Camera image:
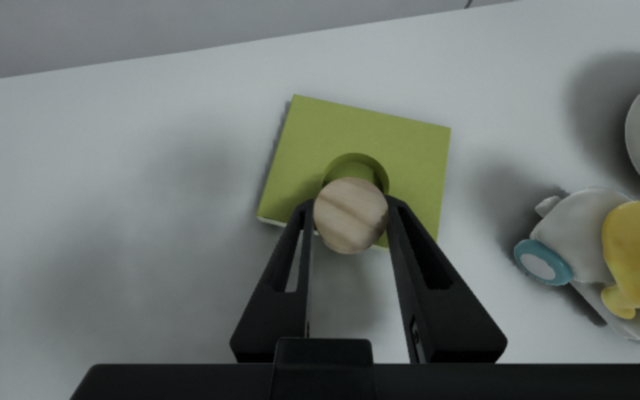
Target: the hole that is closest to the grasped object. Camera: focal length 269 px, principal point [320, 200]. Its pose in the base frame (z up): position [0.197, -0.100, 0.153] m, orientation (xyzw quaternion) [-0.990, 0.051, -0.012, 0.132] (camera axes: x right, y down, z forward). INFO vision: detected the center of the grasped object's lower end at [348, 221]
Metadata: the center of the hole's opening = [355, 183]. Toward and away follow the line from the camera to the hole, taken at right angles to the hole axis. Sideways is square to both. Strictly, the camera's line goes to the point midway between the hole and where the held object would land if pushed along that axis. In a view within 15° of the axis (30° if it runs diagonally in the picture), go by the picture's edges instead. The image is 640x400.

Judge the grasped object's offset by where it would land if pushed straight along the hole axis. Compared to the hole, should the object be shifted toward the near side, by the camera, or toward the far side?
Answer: Toward the far side, 22 mm.
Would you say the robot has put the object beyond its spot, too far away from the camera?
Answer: No
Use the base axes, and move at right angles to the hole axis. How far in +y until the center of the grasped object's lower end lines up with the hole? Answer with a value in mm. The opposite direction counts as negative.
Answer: 21
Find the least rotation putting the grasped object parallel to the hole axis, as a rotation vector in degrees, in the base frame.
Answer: [1, 4, 0]
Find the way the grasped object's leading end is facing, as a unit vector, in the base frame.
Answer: [0.06, -0.01, -1.00]
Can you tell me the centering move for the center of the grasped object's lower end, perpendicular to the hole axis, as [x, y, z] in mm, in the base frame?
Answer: [7.6, 21.3, 0.0]
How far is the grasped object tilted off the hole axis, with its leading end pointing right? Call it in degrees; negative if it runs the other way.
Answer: 3.3
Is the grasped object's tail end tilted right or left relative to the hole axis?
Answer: Left
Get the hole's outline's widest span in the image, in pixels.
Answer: 68 px
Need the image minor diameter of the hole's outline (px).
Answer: 63 px
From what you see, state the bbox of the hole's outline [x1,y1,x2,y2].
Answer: [321, 152, 389, 216]
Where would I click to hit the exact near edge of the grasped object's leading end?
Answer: [334, 250]
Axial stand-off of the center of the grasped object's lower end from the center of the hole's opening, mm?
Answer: 7 mm
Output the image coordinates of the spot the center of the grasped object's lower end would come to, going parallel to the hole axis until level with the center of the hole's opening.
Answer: [346, 224]
